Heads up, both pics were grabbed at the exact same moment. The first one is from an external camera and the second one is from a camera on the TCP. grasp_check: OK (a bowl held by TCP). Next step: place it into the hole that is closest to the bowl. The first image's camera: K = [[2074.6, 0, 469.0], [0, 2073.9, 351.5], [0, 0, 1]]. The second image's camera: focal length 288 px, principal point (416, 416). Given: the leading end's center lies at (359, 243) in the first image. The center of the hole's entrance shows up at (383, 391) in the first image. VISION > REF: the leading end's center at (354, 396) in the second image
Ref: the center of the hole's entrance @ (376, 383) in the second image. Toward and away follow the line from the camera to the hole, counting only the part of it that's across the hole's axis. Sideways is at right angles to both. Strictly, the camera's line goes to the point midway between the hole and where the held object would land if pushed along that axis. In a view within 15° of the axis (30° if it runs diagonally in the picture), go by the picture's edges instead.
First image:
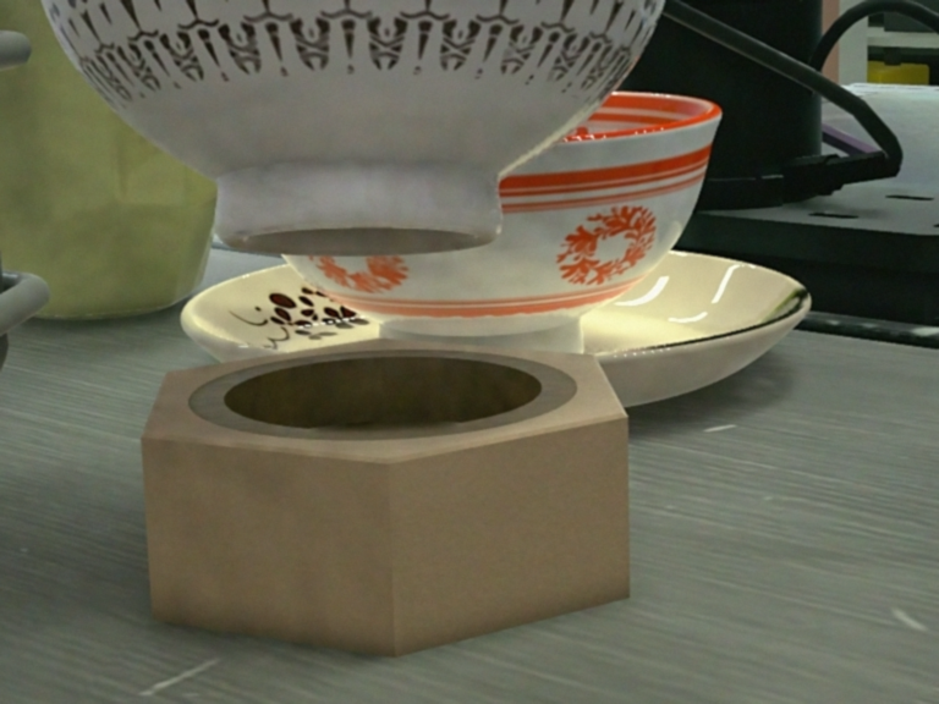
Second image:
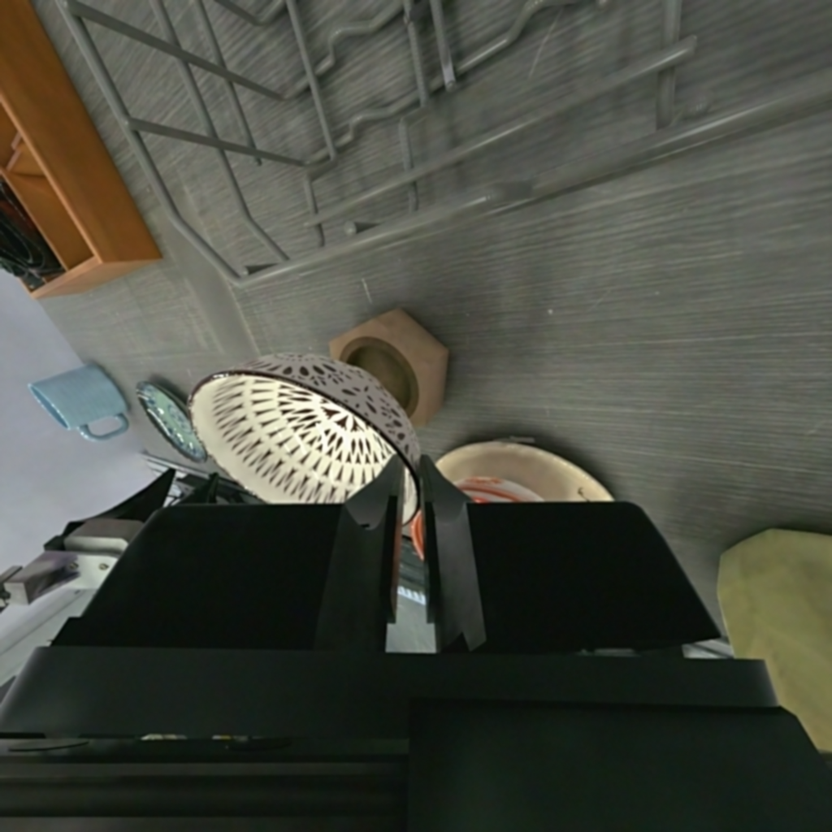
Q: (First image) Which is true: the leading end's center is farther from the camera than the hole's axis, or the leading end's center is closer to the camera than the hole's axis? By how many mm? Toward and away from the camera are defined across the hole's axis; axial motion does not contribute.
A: Closer, 0.8 mm
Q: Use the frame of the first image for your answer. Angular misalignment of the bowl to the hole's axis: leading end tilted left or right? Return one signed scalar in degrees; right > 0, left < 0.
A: -2
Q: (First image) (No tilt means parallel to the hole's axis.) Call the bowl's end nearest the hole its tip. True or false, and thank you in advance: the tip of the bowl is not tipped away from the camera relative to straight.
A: True
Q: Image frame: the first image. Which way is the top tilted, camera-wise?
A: Away from the camera.
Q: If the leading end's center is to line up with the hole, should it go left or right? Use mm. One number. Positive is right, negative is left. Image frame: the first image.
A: +3.2
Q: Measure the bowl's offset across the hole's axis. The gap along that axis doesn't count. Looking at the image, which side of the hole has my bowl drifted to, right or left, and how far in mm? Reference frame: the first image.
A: Left, 3.2 mm
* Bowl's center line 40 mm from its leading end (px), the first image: (356, 10)
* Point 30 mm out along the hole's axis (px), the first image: (376, 219)
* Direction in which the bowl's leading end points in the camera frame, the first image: [0.01, 1.00, -0.06]
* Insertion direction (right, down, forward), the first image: [0.03, 0.98, 0.21]
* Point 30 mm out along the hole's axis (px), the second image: (349, 403)
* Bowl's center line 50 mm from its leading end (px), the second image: (314, 456)
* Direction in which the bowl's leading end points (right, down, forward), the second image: [0.25, -0.66, 0.71]
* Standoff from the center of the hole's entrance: 26.1 mm
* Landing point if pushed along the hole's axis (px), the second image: (377, 380)
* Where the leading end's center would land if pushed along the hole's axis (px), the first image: (365, 392)
